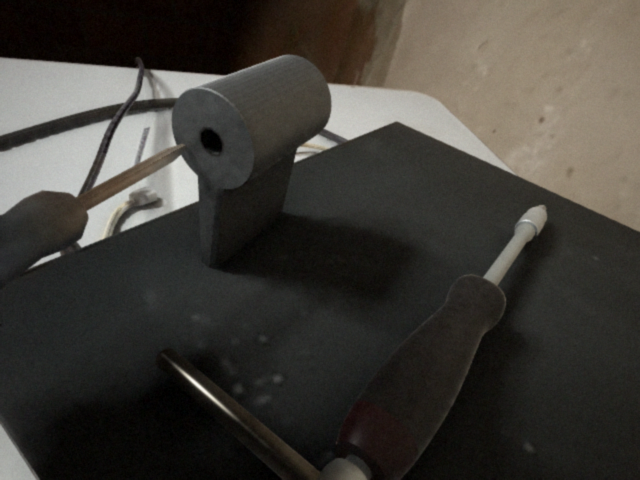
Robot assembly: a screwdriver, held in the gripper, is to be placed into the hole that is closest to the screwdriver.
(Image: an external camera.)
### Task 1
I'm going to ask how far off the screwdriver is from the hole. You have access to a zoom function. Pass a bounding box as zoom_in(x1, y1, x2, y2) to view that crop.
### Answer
zoom_in(90, 60, 240, 210)
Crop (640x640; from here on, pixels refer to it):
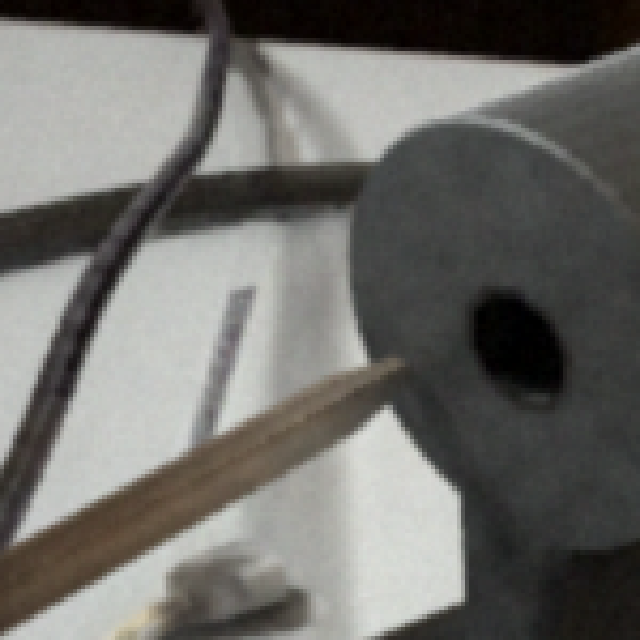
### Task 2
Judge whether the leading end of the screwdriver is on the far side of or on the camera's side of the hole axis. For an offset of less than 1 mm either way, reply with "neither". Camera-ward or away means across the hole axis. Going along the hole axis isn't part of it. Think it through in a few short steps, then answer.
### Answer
Leading end at (407, 367), hole at (517, 349)
Gap along the axis ≈ 0.1 mm
Pushed straight in, it lands at (408, 367)
Its miss has a component of 103.8 px away from the camera
Scale that way ≈ 9.67 px/mm
Offset = 103.8 / 9.67 = 10.7 mm
So: Far side
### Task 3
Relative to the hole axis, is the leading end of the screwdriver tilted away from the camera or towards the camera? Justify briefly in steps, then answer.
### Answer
If it were straight, the screwdriver would be seen about 51° from end-on
It's seen about 56° from end-on
Its tail end leans 56 - 51 = 5° away from the camera, so its leading end points towards the camera
So: Towards
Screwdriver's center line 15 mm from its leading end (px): (237, 464)
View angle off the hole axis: 47°
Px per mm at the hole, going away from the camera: 10.2
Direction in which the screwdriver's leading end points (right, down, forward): [0.53, -0.56, 0.64]
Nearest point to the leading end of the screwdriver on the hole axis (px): (516, 350)
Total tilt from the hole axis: 6°
